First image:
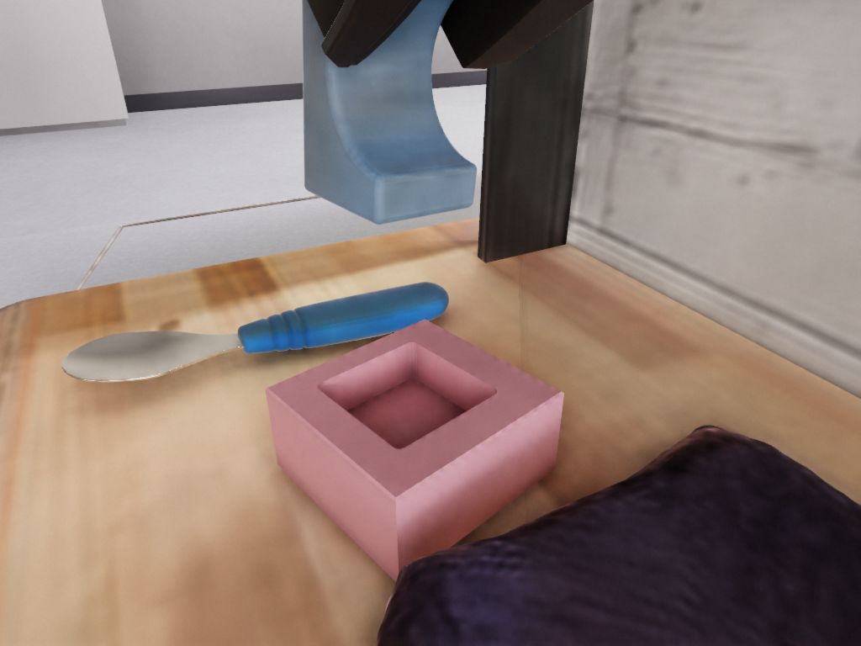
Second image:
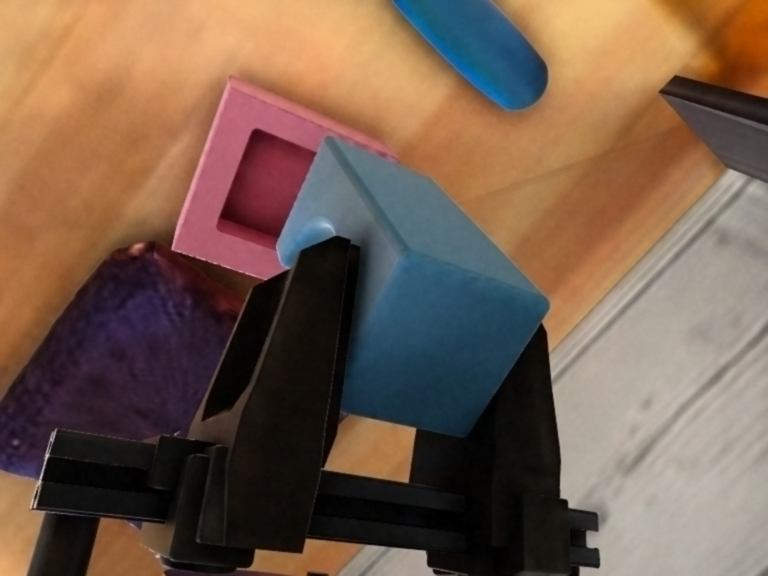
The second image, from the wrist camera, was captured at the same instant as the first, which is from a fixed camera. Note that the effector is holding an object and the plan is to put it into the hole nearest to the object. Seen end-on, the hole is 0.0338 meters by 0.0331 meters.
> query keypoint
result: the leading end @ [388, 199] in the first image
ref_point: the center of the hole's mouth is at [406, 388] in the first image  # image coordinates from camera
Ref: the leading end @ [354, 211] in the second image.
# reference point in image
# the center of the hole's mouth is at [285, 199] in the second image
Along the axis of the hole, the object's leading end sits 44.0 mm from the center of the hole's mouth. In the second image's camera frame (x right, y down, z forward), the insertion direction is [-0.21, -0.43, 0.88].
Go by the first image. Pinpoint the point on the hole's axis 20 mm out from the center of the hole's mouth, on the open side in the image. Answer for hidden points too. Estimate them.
[404, 319]

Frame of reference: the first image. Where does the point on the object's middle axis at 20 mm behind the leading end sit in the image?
[392, 113]

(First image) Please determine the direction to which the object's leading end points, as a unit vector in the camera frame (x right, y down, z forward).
[-0.08, 0.88, 0.46]

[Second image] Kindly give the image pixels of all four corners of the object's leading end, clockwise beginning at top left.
[324, 131], [433, 177], [379, 280], [273, 246]

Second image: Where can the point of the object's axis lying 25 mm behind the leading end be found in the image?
[381, 258]

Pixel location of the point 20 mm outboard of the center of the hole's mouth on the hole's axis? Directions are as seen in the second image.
[291, 221]

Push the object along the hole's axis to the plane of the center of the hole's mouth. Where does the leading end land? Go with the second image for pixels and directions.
[329, 164]

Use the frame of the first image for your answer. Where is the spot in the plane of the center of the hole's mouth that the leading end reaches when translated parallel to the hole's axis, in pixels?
[394, 354]

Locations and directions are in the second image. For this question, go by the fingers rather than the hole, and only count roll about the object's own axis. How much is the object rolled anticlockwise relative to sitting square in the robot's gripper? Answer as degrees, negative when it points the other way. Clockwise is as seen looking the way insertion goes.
0

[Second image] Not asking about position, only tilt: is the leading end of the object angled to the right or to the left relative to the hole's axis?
left

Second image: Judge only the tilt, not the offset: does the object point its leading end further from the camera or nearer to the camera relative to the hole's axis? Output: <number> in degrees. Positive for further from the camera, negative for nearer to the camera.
-5

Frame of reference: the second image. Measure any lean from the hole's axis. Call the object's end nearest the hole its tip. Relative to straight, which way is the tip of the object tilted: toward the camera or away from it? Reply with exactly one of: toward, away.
toward

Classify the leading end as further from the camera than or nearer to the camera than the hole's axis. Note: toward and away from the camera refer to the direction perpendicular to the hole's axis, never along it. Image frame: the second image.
nearer

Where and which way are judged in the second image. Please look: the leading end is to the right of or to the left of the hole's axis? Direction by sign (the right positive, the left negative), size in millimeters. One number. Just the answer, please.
16.1

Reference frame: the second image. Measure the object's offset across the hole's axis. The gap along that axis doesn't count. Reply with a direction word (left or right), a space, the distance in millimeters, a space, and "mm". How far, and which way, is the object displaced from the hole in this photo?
right 16.1 mm

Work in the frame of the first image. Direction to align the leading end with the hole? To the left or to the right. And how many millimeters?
right, 2.8 mm

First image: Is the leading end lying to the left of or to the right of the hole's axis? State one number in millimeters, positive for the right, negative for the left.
-2.8
